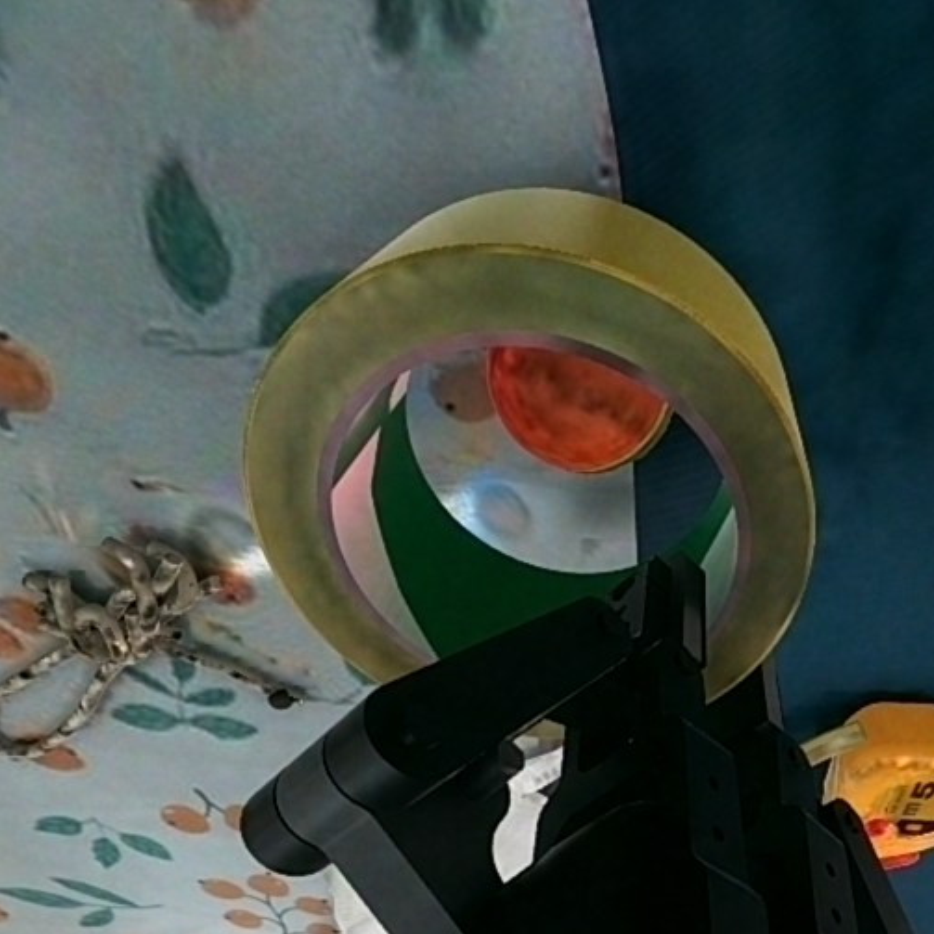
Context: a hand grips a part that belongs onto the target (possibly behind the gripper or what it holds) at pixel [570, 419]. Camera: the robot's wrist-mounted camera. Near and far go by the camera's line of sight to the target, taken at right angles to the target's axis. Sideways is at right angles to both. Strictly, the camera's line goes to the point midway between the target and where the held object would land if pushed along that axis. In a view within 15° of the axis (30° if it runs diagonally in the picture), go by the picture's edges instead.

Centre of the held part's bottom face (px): [571, 440]
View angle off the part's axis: 26°
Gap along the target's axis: 6.3 mm
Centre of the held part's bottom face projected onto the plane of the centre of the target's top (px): [575, 427]
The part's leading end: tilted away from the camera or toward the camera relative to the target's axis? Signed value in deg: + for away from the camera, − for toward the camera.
+4
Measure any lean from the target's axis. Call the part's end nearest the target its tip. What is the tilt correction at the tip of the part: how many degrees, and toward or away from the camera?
4° toward the camera
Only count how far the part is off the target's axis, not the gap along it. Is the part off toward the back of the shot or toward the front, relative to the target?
Toward the back
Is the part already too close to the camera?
No
